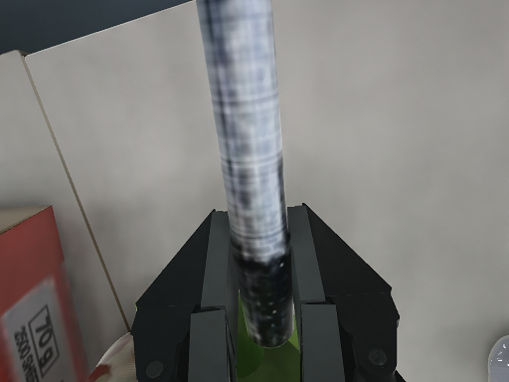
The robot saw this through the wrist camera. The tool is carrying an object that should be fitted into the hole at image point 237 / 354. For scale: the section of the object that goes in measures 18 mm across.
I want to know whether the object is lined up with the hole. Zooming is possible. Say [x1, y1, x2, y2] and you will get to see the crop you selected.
[130, 142, 370, 382]
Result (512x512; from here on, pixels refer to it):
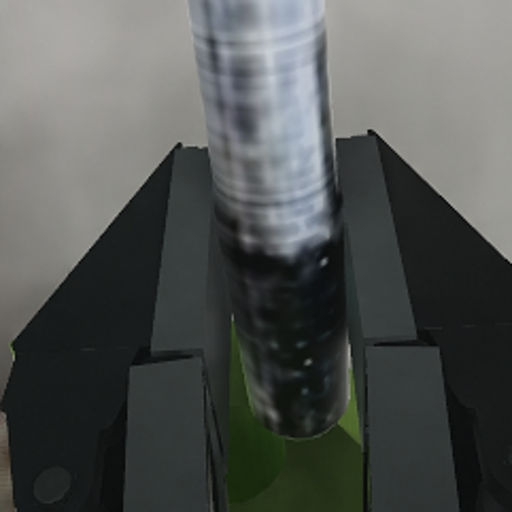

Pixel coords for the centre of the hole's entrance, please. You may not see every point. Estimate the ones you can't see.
[228, 452]

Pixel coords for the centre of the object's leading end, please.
[300, 408]

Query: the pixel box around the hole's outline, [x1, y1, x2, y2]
[172, 406, 285, 504]

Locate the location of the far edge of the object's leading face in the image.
[293, 375]

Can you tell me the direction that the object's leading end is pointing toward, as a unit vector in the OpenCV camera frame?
[0.10, 0.89, 0.44]

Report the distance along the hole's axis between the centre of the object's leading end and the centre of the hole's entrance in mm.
3 mm

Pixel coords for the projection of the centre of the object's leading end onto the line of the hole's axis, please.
[226, 442]

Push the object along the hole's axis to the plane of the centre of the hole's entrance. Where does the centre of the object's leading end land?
[302, 418]

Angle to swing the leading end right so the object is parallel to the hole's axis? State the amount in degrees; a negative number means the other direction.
1

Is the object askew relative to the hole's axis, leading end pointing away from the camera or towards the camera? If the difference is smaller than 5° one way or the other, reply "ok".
ok

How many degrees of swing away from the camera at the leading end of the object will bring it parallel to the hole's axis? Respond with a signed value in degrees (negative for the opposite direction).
2

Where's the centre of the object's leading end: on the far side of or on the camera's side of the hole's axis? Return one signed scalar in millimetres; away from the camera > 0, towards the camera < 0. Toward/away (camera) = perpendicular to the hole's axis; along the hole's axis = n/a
4

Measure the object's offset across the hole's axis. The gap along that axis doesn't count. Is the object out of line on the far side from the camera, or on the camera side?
On the far side from the camera, 4 mm.

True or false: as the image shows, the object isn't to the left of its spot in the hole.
True

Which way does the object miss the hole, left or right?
right
